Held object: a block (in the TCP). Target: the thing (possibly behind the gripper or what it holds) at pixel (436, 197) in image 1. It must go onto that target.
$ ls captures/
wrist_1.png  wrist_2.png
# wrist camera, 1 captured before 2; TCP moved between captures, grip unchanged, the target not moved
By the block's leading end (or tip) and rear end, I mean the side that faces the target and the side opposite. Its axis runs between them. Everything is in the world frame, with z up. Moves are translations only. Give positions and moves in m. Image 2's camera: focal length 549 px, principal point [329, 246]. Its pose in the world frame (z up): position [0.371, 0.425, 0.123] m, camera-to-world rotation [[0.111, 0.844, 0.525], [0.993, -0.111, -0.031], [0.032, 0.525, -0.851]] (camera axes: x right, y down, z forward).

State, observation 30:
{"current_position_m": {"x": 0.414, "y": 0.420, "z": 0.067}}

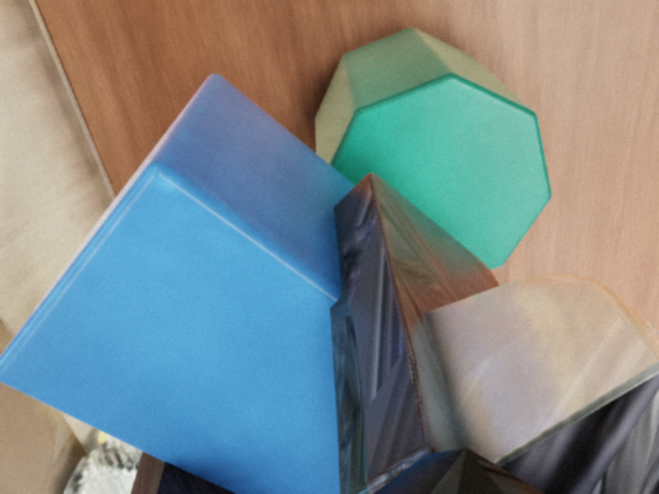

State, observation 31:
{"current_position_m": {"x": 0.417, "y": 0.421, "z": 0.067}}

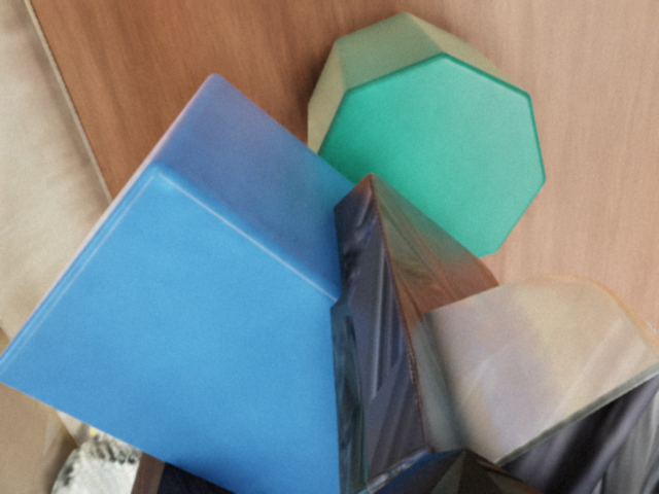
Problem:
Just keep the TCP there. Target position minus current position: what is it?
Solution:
{"x": 0.000, "y": 0.000, "z": 0.000}
